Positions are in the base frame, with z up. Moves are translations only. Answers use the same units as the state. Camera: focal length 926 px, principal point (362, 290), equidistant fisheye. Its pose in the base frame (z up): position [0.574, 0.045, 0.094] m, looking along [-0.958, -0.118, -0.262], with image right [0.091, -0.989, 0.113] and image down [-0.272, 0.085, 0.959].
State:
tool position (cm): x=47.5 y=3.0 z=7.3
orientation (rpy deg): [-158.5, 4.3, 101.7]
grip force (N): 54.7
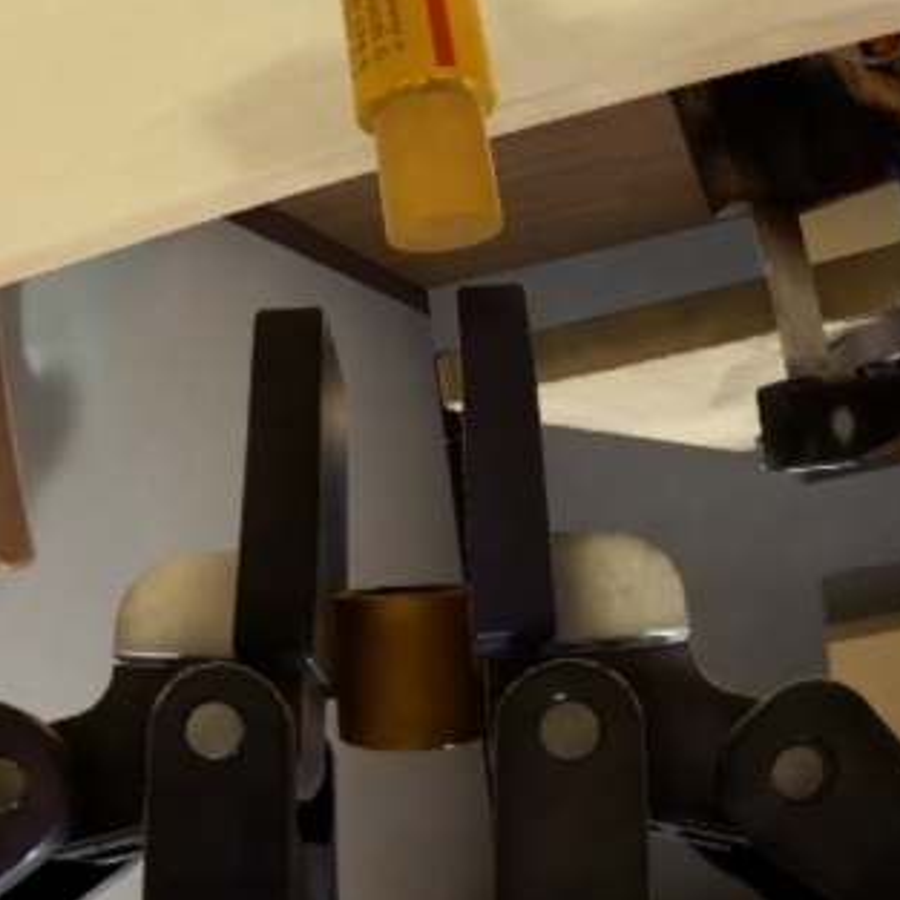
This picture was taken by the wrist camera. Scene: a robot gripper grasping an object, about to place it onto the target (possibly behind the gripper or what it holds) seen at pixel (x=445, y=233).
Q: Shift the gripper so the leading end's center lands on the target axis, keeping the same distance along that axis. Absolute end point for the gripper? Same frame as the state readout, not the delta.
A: x=48.4 y=2.3 z=7.3

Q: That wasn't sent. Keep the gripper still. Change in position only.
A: x=0.0 y=0.0 z=0.0
